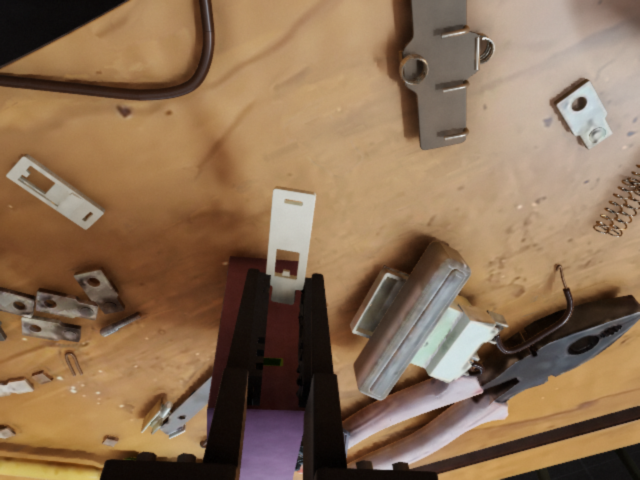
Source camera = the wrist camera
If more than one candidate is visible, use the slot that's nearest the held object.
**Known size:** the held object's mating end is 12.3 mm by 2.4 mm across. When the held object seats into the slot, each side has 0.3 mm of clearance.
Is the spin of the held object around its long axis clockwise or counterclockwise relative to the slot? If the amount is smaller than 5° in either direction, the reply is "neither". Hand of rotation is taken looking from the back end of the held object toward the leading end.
clockwise

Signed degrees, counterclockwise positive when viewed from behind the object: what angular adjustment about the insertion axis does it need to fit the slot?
+11

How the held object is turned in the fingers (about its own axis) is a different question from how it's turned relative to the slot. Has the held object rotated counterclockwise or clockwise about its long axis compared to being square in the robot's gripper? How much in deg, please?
clockwise, 9°

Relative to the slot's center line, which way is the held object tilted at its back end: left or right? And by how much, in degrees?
left, 1°

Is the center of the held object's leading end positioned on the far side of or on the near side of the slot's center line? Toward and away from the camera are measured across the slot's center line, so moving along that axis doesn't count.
far side

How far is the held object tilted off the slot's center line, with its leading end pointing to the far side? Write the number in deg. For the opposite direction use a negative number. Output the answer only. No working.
-8
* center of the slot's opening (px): (262, 361)
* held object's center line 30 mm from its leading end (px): (291, 218)
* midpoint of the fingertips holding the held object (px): (284, 288)
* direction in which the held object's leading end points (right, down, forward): [-0.13, 0.87, 0.47]
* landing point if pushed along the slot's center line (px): (276, 347)
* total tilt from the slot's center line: 8°
